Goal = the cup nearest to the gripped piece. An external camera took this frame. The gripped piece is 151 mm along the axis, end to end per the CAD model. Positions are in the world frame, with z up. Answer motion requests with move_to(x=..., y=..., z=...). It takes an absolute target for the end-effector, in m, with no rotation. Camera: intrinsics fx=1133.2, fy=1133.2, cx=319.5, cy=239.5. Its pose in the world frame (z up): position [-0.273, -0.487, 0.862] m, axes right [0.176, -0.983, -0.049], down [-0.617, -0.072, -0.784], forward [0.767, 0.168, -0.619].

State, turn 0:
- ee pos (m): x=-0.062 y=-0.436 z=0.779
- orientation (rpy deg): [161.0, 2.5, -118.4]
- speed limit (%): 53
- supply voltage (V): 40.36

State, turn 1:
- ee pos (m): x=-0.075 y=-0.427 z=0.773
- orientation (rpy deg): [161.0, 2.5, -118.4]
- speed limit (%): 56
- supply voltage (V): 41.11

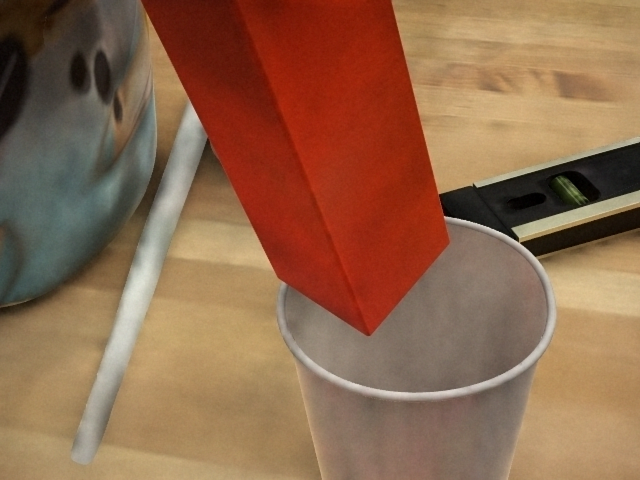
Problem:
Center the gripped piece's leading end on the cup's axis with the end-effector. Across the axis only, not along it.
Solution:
move_to(x=-0.079, y=-0.442, z=0.773)

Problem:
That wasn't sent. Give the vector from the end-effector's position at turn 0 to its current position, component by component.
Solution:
x=-0.013 y=0.009 z=-0.006

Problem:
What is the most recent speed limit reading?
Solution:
56%
